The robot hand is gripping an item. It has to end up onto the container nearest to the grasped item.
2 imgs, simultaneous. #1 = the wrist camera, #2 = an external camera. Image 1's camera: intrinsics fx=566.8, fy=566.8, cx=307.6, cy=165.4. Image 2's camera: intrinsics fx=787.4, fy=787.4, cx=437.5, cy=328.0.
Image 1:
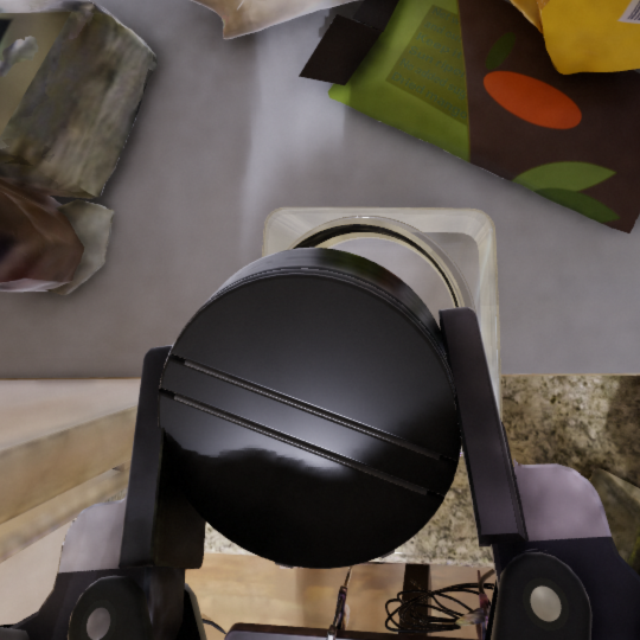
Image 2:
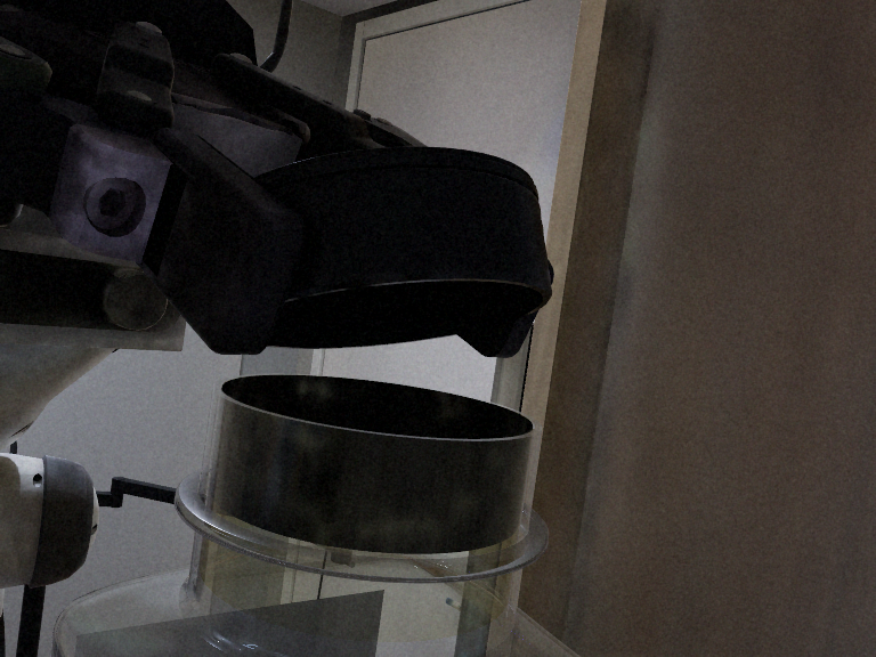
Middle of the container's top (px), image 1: x=356, y=325
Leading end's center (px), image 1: x=317, y=375
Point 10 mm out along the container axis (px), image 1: x=350, y=326
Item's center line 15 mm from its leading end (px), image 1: x=307, y=411
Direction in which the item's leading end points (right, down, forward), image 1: [0.14, -0.09, 0.99]
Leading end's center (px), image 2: x=390, y=319
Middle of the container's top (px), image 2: x=380, y=401
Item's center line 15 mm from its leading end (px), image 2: x=381, y=235
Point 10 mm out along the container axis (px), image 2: x=388, y=338
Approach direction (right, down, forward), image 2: [-0.14, 0.99, 0.05]
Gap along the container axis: 12.4 mm
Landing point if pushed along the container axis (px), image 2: x=380, y=390
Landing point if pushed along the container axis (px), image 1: x=327, y=369

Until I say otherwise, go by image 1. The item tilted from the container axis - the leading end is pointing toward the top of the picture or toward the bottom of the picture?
Up

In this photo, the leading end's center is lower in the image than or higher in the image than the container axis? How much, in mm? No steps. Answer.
10.0 mm lower

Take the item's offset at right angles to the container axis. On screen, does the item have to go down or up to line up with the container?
Up
